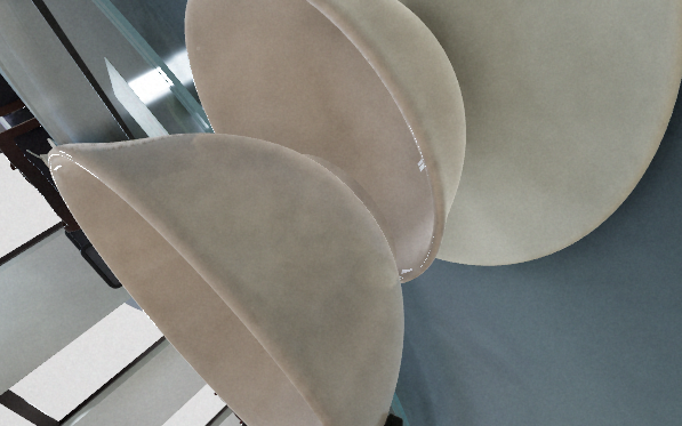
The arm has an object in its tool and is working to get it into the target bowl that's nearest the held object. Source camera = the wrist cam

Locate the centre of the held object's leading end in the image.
[333, 222]
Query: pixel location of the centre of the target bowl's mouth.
[297, 154]
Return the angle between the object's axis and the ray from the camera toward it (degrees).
59.9°
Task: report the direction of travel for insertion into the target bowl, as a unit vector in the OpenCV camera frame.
[0.67, -0.60, 0.44]
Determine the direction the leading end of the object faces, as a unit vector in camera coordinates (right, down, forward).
[0.64, -0.57, 0.51]
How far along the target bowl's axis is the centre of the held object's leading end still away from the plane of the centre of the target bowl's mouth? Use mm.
5.4 mm
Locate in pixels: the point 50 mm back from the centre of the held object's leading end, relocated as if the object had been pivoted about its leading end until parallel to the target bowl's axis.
[209, 329]
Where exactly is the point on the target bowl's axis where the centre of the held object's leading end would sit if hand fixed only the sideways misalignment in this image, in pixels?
[284, 163]
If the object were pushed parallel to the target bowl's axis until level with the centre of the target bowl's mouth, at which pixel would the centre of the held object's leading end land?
[344, 212]
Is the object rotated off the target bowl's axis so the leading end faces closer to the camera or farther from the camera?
Farther
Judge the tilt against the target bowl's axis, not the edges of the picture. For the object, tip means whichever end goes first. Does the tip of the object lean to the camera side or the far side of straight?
It leans to the far side, by 4.9°.
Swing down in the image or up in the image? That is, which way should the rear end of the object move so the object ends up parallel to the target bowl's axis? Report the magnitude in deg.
Down, 0.5°
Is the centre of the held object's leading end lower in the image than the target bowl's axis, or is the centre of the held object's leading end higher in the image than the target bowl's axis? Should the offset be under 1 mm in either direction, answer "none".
Lower
